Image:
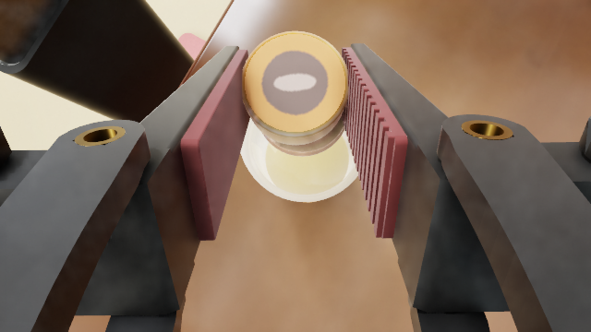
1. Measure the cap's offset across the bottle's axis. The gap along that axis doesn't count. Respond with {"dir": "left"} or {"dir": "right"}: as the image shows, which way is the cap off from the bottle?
{"dir": "left"}

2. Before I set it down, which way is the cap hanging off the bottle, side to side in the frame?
Left
